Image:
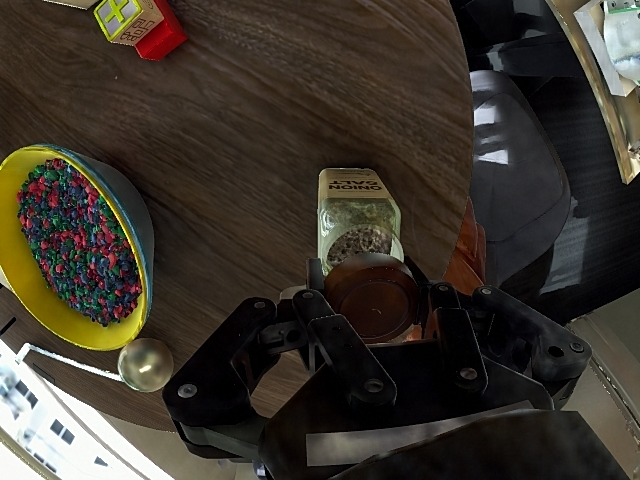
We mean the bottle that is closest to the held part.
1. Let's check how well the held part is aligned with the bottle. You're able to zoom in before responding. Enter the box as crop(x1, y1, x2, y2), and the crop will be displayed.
crop(270, 200, 450, 380)
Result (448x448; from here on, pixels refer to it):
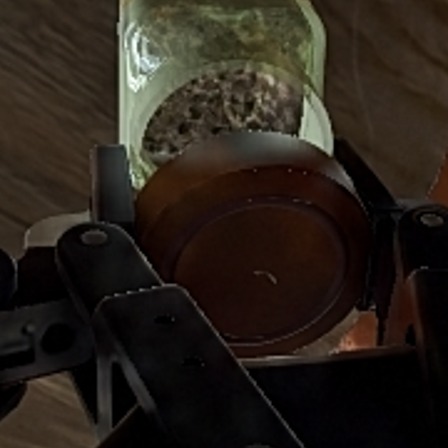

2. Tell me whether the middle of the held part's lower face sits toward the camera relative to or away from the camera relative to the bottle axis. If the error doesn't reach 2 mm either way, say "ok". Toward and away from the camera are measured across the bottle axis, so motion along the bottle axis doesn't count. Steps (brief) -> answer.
Leading end at (244, 235), bottle at (232, 154)
Gap along the axis ≈ 7.3 mm
Pushed straight on, it lands at (240, 213)
Its miss has a component of 59.2 px away from the camera
Scale that way ≈ 4.41 px/mm
Offset = 59.2 / 4.41 = 13.4 mm
Answer: Away

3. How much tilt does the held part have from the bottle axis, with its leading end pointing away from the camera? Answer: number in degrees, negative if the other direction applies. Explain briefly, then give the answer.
If it were straight, the held part would be seen about 36° from end-on
It's seen about 38° from end-on
Its back end leans 38 - 36 = 2° away from the camera, so its leading end points toward the camera
Answer: -2
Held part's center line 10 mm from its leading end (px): (254, 267)
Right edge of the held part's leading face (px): (359, 204)
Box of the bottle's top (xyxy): [130, 60, 333, 239]
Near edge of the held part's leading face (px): (222, 133)
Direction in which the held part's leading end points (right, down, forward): [-0.05, -0.44, 0.90]
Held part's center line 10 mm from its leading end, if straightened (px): (251, 267)
